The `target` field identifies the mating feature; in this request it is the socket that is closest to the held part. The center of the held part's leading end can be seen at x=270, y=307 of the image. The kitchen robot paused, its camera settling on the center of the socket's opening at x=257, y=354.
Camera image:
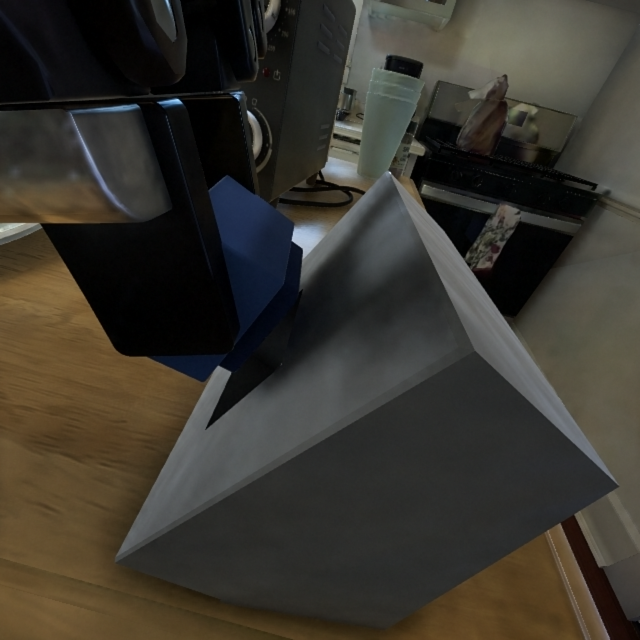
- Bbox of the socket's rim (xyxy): [204, 287, 303, 431]
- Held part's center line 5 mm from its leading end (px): x=252, y=297
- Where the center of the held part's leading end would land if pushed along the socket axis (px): x=291, y=323
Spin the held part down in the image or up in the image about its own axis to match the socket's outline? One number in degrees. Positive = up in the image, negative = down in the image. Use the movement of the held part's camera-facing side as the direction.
-3
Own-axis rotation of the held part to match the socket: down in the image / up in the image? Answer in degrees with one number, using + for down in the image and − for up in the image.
+3
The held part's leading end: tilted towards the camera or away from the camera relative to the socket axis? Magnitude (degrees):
Away, 2°
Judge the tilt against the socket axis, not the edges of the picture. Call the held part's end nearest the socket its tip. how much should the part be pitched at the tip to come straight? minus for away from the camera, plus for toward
+2°
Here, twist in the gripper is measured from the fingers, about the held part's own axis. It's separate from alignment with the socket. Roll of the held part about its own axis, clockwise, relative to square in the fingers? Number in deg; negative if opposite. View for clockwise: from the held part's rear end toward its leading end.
-2
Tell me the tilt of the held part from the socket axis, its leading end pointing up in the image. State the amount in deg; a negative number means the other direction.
+6
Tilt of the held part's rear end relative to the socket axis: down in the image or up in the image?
Down
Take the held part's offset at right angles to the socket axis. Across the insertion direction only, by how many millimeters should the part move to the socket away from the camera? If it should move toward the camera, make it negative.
+9.9 mm
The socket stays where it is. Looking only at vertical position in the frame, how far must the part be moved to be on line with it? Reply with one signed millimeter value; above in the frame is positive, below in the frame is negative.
-11.6 mm
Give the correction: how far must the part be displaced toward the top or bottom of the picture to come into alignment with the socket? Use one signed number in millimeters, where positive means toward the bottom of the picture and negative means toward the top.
+11.6 mm
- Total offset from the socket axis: 15.3 mm
